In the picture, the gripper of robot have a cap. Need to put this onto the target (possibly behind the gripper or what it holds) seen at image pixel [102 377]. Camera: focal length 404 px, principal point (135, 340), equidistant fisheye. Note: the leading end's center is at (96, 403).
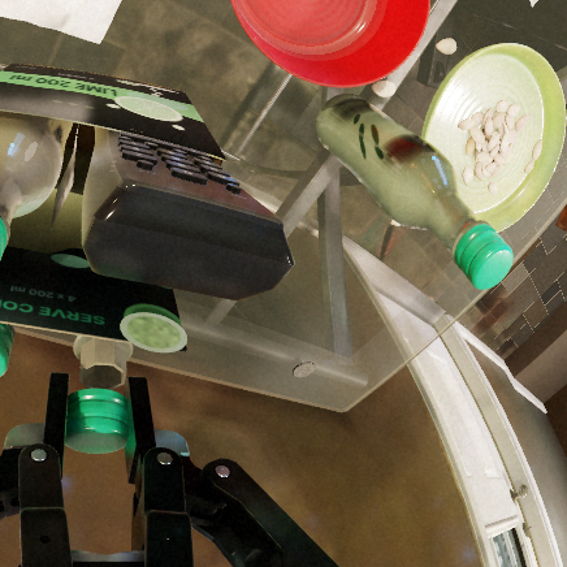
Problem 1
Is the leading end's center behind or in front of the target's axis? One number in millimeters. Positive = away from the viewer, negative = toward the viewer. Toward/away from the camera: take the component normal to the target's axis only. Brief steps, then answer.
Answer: Leading end at (96, 403), target at (102, 377)
Gap along the axis ≈ 13.6 mm
Pushed straight on, it lands at (96, 375)
Its miss has a component of 1.4 px toward the viewer
Scale that way ≈ 1.43 px/mm
Offset = 1.4 / 1.43 = 1.0 mm
Answer: -1.0
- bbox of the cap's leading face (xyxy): [63, 387, 129, 417]
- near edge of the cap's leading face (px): (96, 387)
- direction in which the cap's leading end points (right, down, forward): [-0.04, -0.80, 0.59]
